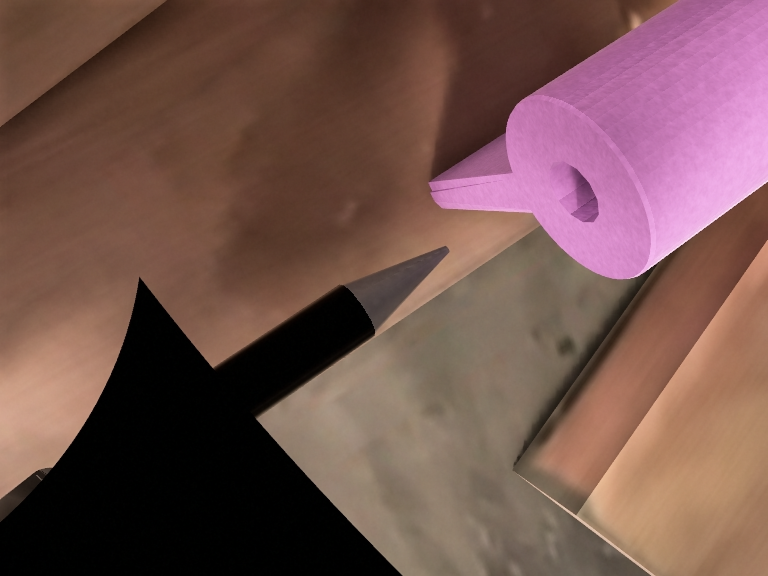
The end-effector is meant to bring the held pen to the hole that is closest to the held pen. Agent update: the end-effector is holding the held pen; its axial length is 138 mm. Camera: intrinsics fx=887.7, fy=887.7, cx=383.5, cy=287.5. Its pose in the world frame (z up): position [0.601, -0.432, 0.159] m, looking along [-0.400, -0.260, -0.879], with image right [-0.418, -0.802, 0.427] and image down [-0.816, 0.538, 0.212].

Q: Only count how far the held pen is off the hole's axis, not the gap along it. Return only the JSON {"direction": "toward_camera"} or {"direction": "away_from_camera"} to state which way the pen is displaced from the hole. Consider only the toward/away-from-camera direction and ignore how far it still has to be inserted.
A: {"direction": "away_from_camera"}
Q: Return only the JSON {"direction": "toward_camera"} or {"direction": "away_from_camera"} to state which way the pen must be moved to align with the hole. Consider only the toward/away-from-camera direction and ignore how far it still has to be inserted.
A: {"direction": "toward_camera"}
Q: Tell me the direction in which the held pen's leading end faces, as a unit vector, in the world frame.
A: [0.01, -1.00, 0.01]
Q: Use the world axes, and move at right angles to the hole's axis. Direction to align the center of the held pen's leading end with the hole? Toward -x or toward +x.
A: -x
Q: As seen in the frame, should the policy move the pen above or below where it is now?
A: Below
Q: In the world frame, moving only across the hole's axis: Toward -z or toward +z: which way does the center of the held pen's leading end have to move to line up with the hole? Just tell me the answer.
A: +z
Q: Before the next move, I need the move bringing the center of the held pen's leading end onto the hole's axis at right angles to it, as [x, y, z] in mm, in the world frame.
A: [-1.2, 0.0, 4.6]
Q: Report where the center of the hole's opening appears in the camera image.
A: (573, 192)
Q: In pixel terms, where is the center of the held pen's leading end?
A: (447, 249)
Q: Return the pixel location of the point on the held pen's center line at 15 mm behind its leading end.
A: (350, 314)
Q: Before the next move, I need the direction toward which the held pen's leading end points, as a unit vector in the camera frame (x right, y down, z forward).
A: [0.80, -0.54, 0.25]
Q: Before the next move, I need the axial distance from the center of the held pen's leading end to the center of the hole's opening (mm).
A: 17.0
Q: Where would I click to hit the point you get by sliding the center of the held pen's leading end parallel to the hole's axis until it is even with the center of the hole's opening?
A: (548, 180)
